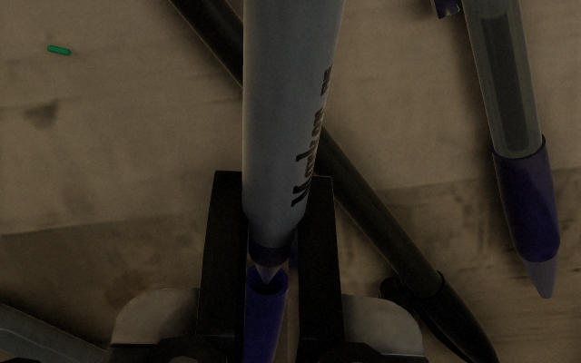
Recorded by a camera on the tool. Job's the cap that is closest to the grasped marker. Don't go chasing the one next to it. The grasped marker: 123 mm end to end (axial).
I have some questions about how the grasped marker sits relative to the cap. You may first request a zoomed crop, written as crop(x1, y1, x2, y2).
crop(160, 123, 400, 363)
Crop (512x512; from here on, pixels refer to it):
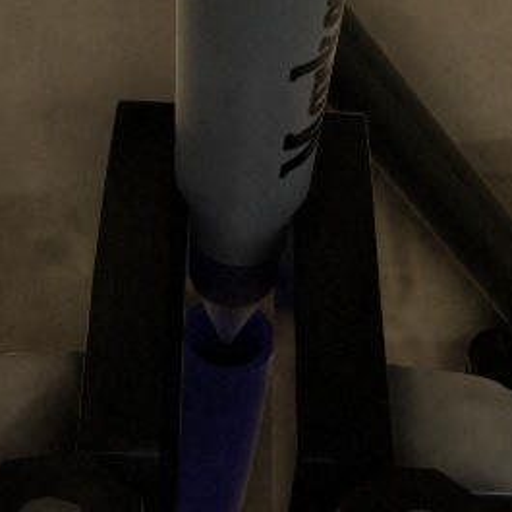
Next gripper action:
Swing the grasped marker's tail end 17 degrees away from the viewer, pivoting on its leading end. Move the grasped marker 9.7 mm away from the viewer. Then slide it straight in.
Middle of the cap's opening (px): [226, 335]
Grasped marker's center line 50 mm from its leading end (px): [250, 97]
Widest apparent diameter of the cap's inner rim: 78 px
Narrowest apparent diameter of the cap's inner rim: 62 px
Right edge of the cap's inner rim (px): [265, 340]
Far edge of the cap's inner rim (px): [230, 305]
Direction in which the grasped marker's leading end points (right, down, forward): [-0.07, 0.50, 0.86]
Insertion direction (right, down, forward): [-0.11, 0.73, 0.67]
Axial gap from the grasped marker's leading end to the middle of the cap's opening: 11.6 mm
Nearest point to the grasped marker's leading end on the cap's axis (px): [234, 272]
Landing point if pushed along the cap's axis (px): [218, 403]
